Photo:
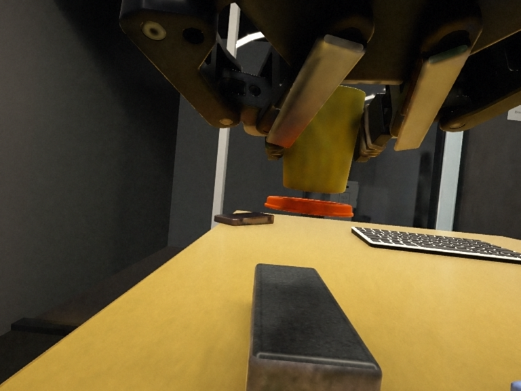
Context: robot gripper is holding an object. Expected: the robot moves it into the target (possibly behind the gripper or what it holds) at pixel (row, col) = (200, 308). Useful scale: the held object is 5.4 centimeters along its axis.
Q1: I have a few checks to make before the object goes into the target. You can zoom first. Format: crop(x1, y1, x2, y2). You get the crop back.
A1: crop(250, 90, 430, 270)
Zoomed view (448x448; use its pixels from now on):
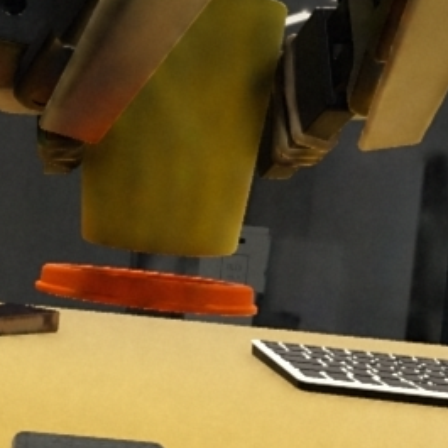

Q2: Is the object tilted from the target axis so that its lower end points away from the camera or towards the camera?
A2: away

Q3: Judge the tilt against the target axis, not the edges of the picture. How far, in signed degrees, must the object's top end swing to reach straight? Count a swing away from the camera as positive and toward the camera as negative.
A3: +6.9°

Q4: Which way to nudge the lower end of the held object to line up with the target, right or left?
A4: left

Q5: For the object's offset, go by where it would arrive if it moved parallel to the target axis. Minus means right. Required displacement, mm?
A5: 1.9 mm

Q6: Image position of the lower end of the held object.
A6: x=157, y=244

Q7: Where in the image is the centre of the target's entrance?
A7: x=145, y=275

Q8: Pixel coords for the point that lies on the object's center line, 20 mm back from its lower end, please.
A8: x=166, y=160

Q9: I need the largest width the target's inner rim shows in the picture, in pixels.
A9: 166

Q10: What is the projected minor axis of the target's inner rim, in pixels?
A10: 6

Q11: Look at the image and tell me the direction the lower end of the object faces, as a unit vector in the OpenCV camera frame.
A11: [-0.08, 0.99, 0.15]

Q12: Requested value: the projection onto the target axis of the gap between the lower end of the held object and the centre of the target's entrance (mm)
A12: 7.5

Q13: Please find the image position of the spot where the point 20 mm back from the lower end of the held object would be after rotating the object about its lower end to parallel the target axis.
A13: x=165, y=161

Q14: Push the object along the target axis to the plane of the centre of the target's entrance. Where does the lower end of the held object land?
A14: x=154, y=276
